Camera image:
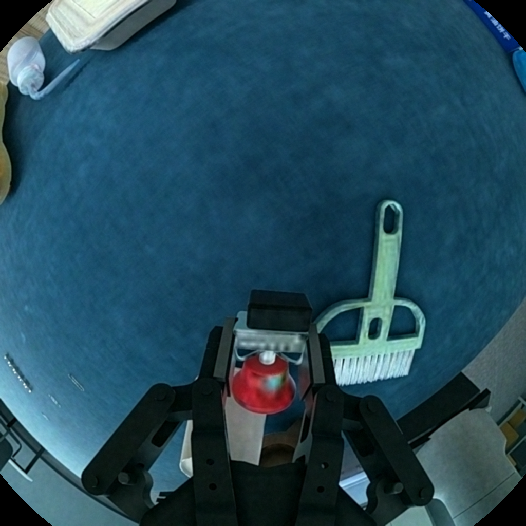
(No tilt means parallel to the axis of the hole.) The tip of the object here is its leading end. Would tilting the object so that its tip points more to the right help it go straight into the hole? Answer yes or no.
yes

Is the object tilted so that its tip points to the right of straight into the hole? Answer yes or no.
no

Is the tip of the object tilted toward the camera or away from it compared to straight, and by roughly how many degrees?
Away from the camera, 5°

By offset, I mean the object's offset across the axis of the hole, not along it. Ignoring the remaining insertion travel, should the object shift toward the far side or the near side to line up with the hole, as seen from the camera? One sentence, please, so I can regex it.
It should shift toward the far side.

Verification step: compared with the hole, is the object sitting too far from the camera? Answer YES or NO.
NO

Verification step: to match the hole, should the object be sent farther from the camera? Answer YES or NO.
YES

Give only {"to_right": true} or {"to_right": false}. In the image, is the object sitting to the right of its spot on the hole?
{"to_right": true}
